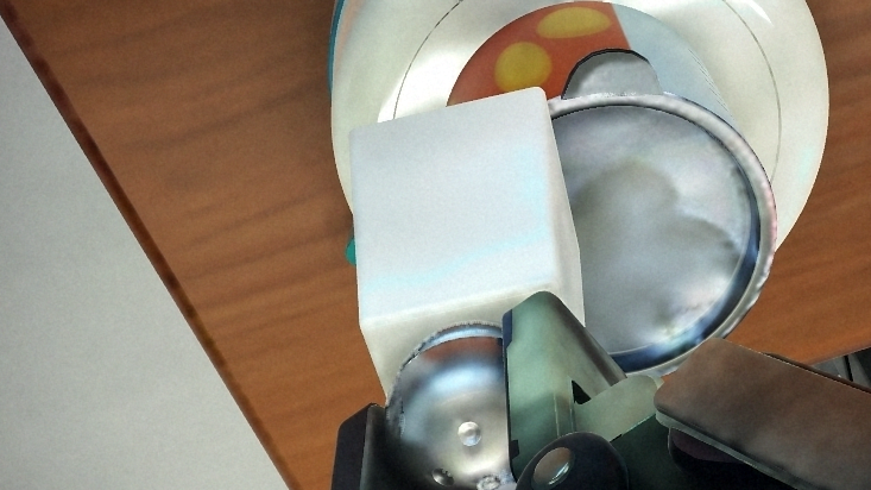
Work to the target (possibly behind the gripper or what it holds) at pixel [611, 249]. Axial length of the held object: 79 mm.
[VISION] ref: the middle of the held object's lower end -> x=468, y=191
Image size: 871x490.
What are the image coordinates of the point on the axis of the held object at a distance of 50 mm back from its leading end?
x=474, y=345
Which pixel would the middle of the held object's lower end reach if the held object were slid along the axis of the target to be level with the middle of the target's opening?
x=468, y=189
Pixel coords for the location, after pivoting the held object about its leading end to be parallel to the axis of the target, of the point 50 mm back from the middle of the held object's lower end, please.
x=476, y=337
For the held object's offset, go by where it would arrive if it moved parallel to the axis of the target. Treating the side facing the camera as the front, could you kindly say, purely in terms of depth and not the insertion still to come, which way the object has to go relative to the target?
Toward the back
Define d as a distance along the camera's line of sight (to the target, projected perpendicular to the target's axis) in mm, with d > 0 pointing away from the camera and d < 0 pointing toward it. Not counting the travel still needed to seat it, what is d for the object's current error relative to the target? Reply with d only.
-17.5
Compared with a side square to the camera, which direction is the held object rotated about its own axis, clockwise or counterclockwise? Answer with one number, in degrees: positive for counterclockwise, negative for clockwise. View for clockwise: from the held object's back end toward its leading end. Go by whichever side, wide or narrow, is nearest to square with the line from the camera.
12
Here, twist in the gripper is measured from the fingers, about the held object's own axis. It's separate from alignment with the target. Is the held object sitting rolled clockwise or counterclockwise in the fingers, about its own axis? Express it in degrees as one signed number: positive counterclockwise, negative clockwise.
-24
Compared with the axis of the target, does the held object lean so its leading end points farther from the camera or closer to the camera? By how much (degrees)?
Closer, 2°
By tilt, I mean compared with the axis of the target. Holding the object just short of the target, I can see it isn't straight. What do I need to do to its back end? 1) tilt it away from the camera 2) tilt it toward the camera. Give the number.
2
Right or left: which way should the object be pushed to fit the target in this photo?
It should be pushed to the right.
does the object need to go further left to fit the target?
no
